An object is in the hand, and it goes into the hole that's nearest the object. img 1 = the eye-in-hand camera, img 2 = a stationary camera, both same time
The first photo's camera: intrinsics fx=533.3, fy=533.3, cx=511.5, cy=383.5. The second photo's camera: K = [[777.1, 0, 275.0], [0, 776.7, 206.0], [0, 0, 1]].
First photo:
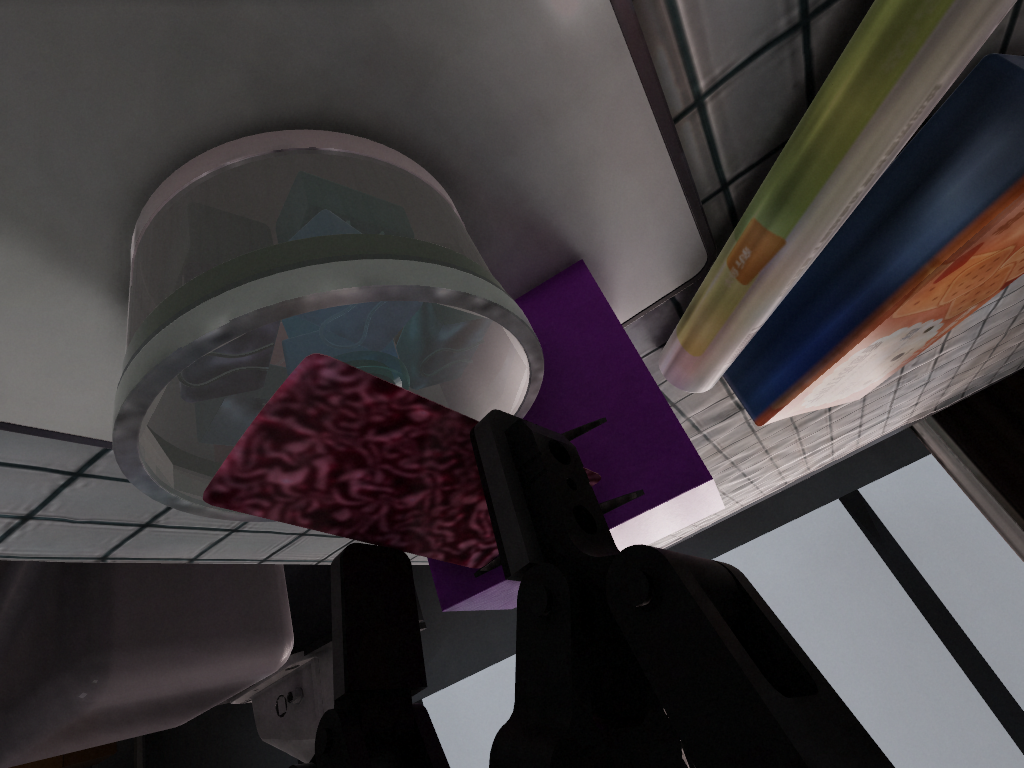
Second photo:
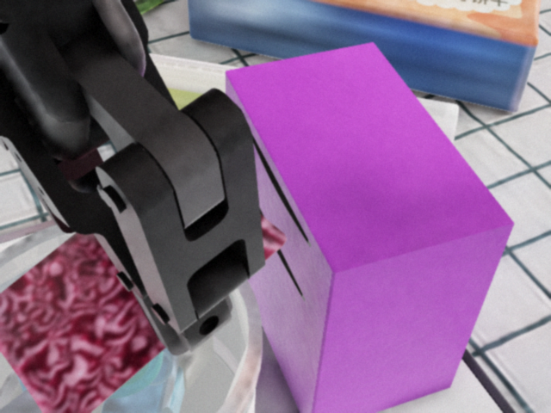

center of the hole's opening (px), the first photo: (554, 530)
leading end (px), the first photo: (537, 525)
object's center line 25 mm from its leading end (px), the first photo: (473, 503)
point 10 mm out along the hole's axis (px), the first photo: (543, 526)
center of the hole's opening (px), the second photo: (273, 180)
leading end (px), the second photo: (234, 191)
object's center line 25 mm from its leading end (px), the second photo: (175, 241)
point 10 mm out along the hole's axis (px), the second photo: (245, 187)
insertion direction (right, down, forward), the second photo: [0.93, -0.23, 0.27]
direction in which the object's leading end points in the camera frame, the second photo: [0.73, -0.64, 0.23]
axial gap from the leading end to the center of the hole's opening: 13.7 mm
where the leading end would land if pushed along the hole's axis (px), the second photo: (274, 181)
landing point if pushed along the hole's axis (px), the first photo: (552, 530)
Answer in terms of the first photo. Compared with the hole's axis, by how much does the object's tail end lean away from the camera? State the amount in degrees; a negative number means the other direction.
+26
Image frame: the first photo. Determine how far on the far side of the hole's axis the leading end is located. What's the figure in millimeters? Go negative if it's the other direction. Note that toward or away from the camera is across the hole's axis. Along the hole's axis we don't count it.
+0.4
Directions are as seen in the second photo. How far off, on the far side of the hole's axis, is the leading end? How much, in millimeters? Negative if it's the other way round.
-0.1
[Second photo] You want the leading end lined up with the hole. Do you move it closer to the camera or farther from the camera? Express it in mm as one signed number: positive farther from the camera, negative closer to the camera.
+0.1
